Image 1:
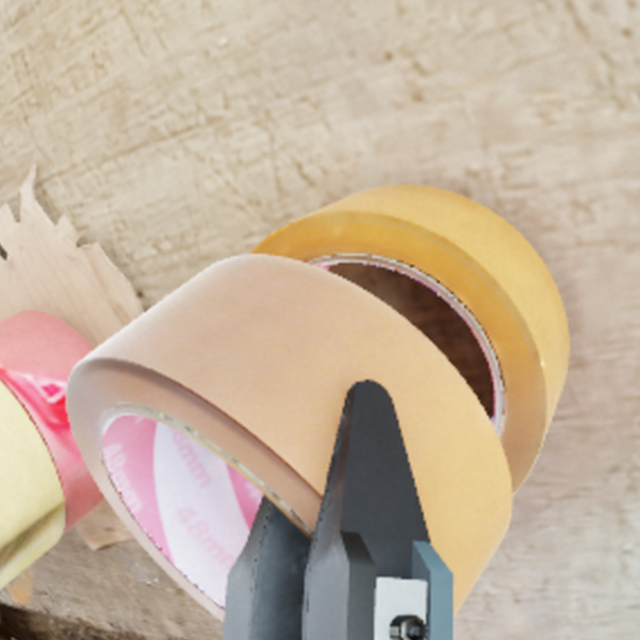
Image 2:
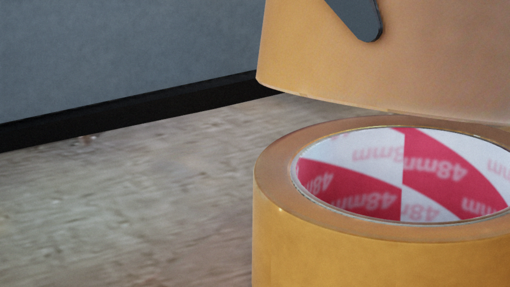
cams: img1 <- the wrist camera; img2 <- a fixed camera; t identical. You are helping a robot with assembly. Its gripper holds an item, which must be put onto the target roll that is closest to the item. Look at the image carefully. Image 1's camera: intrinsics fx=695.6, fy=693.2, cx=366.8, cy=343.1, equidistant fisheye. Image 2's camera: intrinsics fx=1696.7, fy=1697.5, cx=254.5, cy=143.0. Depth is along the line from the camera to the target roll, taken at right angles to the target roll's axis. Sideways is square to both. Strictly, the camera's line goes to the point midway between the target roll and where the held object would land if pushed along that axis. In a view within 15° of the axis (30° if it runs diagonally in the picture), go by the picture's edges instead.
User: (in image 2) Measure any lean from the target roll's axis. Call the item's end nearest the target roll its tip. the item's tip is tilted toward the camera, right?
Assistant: yes
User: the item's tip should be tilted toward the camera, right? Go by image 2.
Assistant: no
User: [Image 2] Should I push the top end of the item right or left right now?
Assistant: Left
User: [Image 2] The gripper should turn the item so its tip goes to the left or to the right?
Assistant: So the tip goes to the right.
